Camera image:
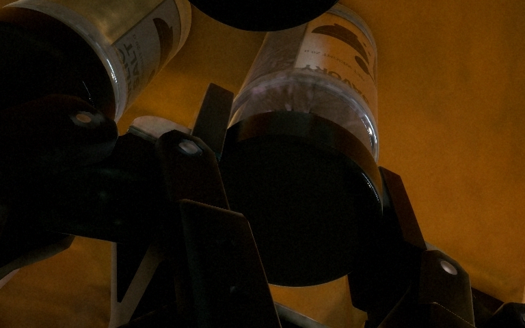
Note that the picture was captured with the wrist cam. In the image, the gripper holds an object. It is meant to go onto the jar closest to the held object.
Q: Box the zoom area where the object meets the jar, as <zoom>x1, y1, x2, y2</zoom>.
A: <zoom>130, 8, 450, 328</zoom>
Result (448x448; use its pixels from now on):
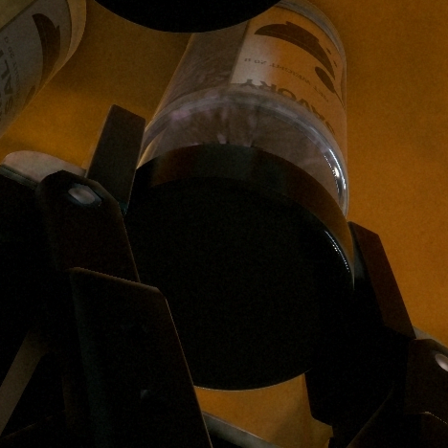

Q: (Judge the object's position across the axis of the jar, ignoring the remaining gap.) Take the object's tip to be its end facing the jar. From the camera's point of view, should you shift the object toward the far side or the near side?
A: The near side

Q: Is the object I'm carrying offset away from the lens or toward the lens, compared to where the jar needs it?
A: It's offset away from the lens.

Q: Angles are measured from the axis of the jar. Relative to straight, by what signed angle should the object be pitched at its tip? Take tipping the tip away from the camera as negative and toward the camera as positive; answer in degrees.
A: -2°

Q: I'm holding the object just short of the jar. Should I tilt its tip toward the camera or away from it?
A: Away from the camera.

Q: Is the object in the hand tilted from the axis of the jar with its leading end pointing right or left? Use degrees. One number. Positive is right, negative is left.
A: -1

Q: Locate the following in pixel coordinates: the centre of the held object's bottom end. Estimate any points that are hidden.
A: (224, 254)

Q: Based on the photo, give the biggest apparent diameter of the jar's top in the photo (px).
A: 225

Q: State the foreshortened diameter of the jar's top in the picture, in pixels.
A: 192

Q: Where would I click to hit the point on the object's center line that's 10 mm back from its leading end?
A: (217, 289)

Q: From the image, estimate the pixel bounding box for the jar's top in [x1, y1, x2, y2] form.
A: [124, 99, 347, 292]

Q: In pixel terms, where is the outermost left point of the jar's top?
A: (124, 178)

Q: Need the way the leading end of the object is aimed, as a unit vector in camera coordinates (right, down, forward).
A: [0.16, -0.55, 0.82]

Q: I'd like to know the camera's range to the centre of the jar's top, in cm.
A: 15.0 cm

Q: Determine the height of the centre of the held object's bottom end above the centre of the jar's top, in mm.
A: 15

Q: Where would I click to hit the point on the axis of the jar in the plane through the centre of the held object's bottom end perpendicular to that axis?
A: (223, 245)

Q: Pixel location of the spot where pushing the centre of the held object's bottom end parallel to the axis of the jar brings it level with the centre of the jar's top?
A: (234, 211)

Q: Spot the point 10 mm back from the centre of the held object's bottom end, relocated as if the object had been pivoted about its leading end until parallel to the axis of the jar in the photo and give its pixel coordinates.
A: (217, 287)

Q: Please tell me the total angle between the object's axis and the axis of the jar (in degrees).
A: 2

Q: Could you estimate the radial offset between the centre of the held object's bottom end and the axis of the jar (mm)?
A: 2
